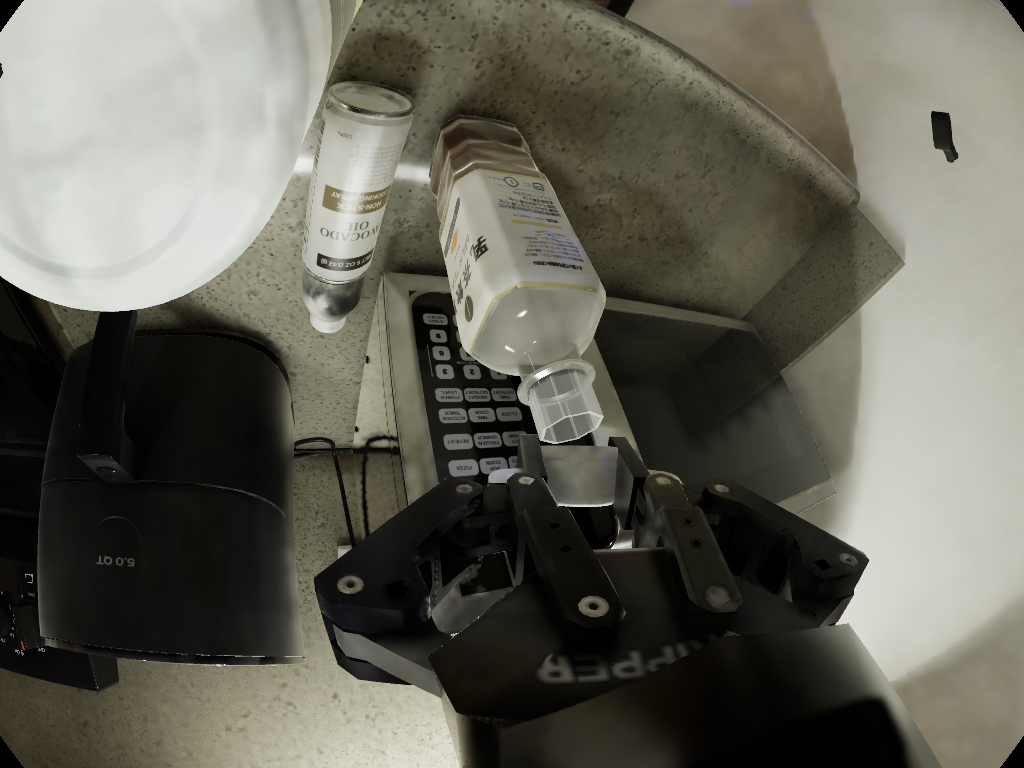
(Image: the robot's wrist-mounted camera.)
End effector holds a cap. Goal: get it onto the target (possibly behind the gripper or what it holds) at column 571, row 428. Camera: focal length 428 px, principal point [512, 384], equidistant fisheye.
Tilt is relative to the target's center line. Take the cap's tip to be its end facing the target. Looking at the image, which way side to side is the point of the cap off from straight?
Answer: Right

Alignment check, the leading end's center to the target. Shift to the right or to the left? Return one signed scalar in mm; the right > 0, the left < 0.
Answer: 0.4

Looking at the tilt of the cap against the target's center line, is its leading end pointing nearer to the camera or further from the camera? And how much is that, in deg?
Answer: nearer, 16.4°

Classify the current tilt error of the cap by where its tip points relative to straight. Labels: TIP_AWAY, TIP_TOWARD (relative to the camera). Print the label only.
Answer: TIP_TOWARD

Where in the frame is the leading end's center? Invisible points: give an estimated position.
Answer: [576, 447]

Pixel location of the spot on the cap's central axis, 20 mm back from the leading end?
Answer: [575, 499]

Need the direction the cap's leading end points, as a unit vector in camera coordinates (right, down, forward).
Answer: [0.04, -0.98, 0.18]

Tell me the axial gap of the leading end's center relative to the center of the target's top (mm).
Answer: 7.6 mm

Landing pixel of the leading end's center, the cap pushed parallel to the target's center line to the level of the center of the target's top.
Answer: [570, 429]

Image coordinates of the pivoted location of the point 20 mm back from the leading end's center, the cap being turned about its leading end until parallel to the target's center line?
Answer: [592, 495]

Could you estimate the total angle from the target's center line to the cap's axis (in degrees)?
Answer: 25.3°
